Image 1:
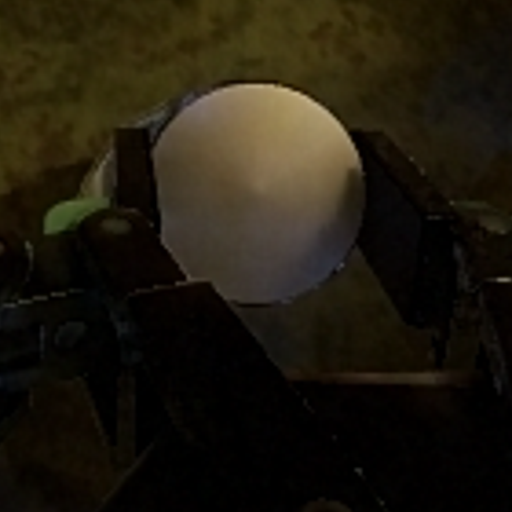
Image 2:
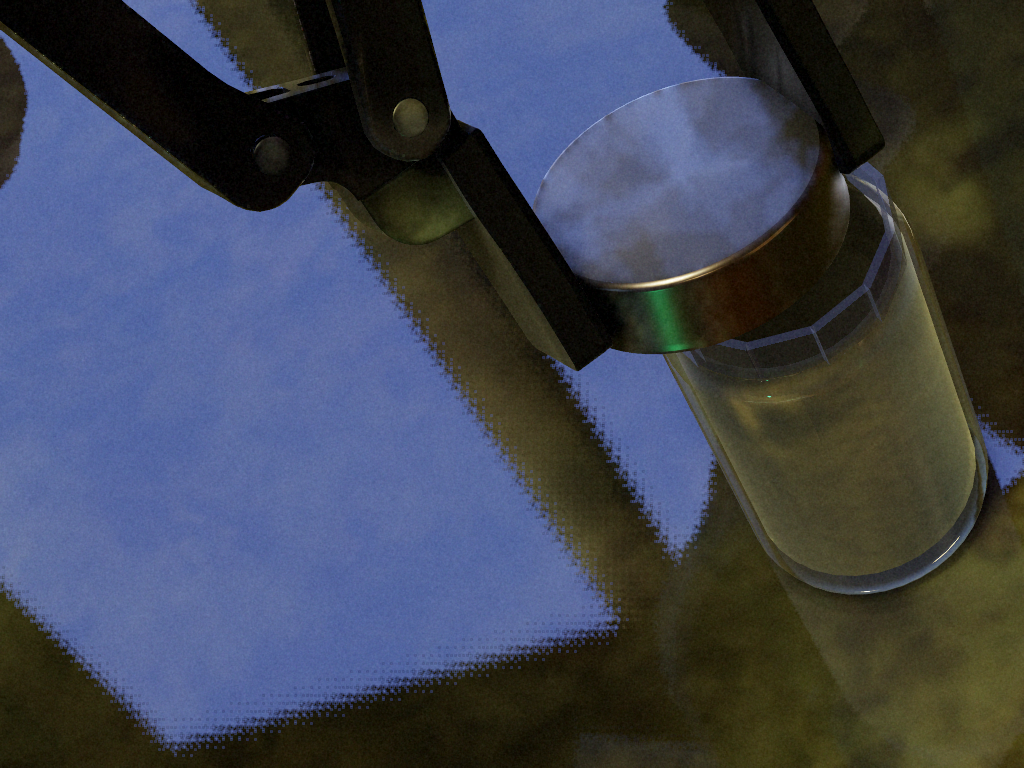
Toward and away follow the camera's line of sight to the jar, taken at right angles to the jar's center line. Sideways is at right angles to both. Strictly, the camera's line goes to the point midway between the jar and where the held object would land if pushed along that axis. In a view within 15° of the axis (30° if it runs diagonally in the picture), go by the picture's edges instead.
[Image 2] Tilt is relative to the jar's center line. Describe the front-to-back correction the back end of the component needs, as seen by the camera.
Leaning toward the camera

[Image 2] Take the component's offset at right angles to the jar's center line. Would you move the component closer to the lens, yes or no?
No

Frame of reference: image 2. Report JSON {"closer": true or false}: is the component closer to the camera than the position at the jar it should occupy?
{"closer": true}

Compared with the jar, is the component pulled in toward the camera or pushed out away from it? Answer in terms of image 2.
Pulled in

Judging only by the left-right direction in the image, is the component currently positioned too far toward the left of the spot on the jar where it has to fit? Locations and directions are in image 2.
Yes
